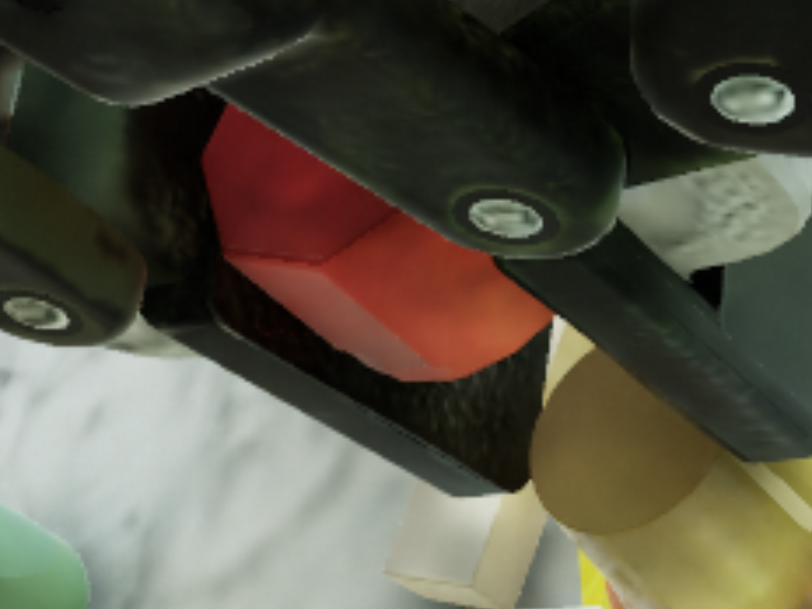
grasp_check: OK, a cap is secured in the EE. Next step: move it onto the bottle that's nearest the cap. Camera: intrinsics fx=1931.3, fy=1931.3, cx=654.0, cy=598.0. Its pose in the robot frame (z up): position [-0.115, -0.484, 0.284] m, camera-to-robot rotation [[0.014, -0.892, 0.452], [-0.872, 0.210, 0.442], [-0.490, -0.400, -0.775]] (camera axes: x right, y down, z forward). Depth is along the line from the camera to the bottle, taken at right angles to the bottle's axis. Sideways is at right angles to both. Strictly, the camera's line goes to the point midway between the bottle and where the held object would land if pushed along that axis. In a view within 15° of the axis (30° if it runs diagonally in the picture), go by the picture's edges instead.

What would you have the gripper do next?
Move the cap 0.0024 m down in the image and 0.0040 m closer to the camera. Then push it straight on.

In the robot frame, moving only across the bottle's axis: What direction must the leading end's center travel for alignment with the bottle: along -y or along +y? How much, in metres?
0.0006 m -y

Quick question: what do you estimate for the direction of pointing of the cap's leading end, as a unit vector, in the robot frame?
[0.01, 0.00, -1.00]

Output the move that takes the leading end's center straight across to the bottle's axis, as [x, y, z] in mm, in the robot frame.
[-4.6, -0.6, 0.0]

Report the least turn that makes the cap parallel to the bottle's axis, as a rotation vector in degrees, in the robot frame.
[0, 1, 0]

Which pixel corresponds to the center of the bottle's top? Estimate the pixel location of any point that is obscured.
(628, 426)

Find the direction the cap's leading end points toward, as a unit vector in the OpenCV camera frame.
[0.49, 0.39, 0.78]

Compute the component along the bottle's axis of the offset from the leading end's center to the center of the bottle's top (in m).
0.0206

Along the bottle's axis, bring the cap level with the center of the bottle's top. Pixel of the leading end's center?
(623, 377)

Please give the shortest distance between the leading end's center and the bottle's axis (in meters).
0.0046
